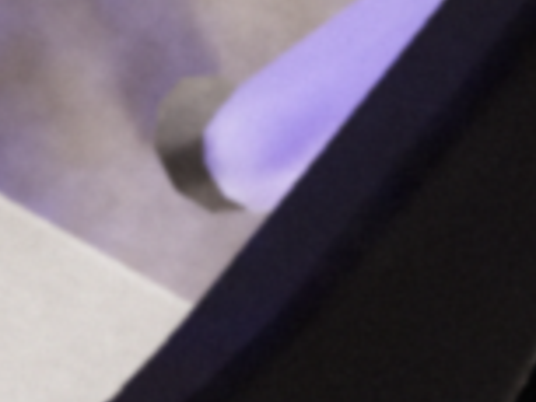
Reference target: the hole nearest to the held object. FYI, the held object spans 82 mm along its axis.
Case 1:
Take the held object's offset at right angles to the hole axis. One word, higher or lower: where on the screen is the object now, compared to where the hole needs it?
lower
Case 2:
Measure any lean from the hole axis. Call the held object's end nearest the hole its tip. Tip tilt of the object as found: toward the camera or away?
As found, the tip is tilted 3° toward the camera.
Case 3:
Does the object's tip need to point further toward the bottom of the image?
No
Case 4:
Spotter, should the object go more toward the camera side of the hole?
No
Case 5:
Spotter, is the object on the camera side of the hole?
Yes
